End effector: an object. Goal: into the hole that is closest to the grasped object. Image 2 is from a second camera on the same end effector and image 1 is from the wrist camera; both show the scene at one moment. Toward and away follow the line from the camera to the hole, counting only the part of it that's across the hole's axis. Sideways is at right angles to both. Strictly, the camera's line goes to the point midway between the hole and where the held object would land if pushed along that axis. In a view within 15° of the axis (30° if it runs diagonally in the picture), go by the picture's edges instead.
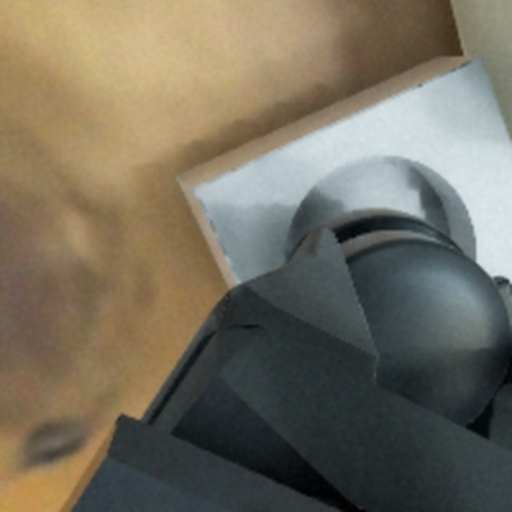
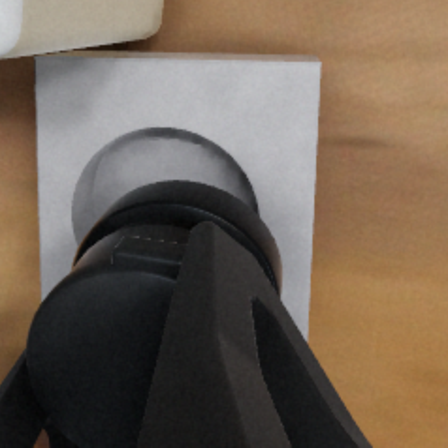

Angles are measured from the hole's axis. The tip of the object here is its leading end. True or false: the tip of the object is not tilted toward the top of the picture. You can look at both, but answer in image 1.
False
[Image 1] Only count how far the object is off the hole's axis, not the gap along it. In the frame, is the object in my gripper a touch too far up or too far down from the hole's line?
down
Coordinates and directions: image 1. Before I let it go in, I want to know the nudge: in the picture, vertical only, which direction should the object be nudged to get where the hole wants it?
Up
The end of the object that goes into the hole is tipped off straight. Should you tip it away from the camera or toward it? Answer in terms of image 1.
toward
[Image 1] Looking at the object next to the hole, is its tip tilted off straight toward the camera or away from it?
Its tip is tilted off away from the camera.
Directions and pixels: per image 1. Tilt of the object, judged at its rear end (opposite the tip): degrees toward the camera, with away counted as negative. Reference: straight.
3°
